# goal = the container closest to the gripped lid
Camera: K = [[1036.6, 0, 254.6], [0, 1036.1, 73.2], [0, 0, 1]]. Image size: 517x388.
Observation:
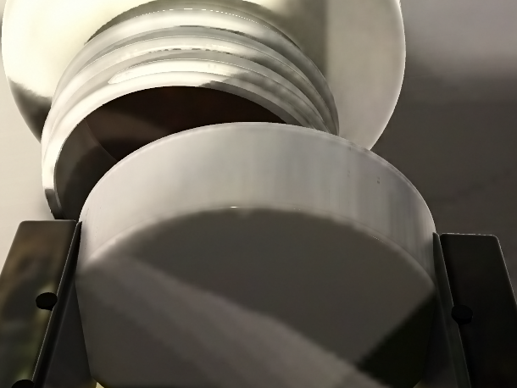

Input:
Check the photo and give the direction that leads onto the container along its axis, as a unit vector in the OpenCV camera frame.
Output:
[0.03, -0.59, 0.81]
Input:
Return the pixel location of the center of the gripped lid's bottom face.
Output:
[256, 251]
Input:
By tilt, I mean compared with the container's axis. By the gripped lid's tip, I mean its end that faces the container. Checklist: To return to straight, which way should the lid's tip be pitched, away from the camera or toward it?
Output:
The tip should be pitched 4° away from the camera.
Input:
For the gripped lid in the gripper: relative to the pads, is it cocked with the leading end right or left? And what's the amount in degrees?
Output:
0°
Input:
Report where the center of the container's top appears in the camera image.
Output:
[186, 192]
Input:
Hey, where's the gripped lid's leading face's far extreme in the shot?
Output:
[244, 356]
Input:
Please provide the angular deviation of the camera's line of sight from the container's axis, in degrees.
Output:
43°
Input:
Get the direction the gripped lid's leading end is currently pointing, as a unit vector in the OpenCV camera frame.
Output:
[0.03, -0.64, 0.77]
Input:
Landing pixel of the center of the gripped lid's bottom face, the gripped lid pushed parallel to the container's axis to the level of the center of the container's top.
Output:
[258, 194]
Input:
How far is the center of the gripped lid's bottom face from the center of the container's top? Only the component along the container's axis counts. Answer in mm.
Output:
9 mm
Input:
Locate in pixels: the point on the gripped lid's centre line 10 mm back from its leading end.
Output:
[253, 325]
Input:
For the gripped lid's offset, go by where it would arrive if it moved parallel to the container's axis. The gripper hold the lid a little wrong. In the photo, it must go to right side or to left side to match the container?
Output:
Left side
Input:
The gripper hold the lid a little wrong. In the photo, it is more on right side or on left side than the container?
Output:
Right side
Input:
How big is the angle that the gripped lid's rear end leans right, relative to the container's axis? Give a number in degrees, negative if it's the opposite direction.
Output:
0
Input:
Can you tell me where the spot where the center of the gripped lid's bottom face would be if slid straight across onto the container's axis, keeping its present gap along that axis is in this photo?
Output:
[180, 248]
